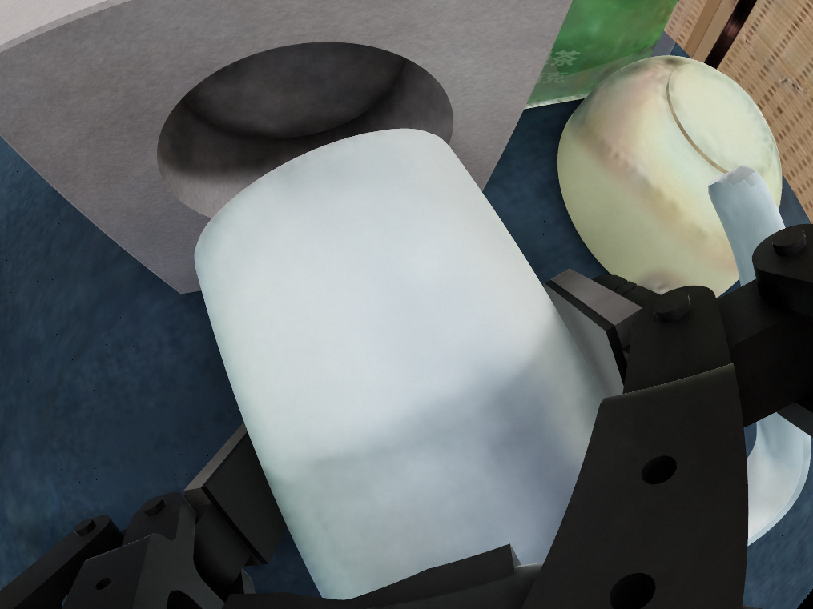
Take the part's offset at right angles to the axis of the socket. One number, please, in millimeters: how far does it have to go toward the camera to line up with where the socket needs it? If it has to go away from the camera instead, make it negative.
+5.1 mm
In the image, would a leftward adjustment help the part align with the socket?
Yes
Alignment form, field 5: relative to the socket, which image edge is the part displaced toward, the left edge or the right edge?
Right edge
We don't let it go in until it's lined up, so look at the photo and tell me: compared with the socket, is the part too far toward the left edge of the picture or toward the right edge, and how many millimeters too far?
Toward the right edge, 1.1 mm
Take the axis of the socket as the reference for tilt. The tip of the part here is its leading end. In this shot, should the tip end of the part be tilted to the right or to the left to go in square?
It should be tilted to the right.
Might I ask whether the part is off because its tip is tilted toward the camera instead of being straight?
Yes
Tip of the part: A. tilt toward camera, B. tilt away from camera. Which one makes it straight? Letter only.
B
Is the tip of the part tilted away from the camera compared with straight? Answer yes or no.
no
